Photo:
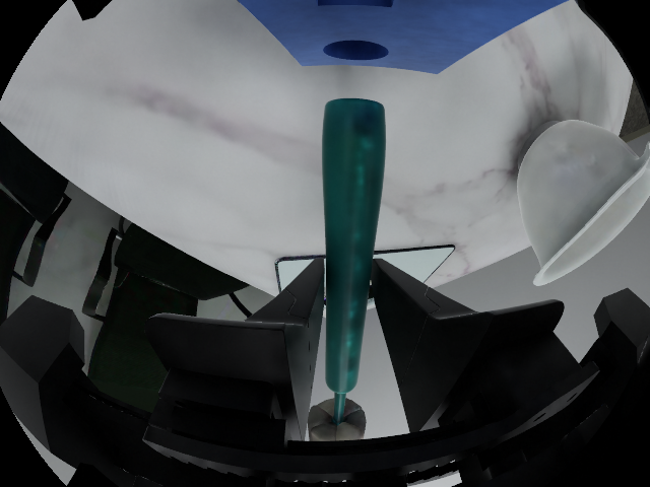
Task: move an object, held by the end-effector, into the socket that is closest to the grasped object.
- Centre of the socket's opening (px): [355, 51]
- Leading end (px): [354, 102]
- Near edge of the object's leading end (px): [354, 96]
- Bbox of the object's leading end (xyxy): [325, 96, 383, 107]
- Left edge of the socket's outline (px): [323, 51]
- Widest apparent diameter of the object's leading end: 59 px
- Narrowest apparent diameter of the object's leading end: 11 px
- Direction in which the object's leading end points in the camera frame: [0.00, -0.93, -0.37]
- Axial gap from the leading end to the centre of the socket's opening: 25.5 mm
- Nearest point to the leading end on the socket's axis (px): [355, 106]
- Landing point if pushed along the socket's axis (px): [355, 41]
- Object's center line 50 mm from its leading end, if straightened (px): [349, 226]
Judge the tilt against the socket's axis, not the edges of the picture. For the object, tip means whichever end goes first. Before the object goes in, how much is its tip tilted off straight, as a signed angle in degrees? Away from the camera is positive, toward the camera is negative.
+3.8°
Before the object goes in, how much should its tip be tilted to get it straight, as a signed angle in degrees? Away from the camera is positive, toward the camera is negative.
-3.8°
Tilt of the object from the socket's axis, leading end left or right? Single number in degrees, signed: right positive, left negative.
-0.9
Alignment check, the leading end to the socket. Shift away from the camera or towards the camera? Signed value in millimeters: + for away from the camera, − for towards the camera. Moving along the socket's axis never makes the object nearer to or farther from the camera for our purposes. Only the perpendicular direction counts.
12.2
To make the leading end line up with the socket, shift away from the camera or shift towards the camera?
Away
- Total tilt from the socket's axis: 3.9°
